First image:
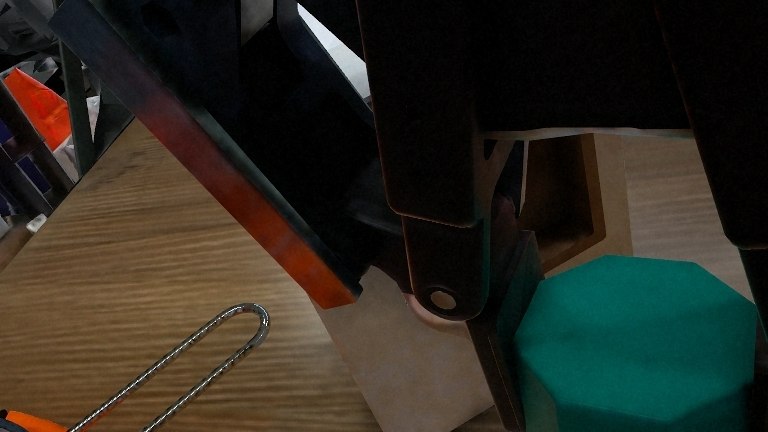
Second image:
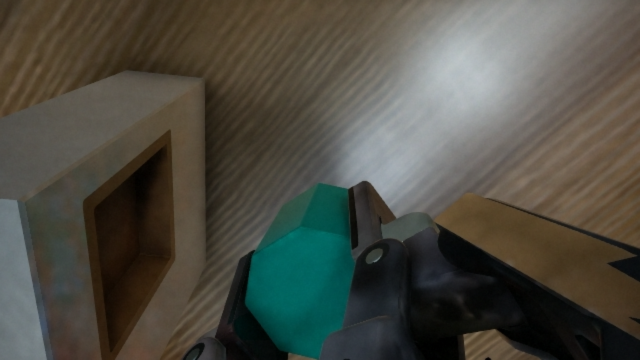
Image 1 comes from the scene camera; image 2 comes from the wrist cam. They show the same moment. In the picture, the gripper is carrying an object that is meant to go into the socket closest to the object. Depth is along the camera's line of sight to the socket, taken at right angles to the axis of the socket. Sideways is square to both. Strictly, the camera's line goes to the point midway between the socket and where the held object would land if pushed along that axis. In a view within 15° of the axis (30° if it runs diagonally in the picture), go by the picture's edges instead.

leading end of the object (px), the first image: (579, 344)
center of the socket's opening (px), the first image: (514, 206)
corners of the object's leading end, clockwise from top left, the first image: (526, 284), (613, 249), (623, 394), (549, 427)
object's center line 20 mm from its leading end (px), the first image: (640, 411)
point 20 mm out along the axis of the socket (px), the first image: (566, 250)
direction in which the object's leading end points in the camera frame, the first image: [-0.29, -0.43, 0.85]
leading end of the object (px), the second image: (265, 250)
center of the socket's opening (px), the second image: (141, 238)
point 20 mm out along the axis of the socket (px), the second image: (214, 245)
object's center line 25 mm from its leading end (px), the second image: (345, 268)
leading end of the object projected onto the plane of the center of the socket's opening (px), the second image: (160, 239)
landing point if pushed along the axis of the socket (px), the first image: (496, 261)
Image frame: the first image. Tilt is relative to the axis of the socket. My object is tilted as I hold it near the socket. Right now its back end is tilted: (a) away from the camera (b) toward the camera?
b
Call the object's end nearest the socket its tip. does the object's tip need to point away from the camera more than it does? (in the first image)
no
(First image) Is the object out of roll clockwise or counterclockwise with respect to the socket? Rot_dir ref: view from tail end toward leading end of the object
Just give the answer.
clockwise
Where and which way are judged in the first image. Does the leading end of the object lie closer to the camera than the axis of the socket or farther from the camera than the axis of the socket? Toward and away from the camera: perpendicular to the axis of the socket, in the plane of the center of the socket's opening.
farther
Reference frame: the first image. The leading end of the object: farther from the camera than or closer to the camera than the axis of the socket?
farther
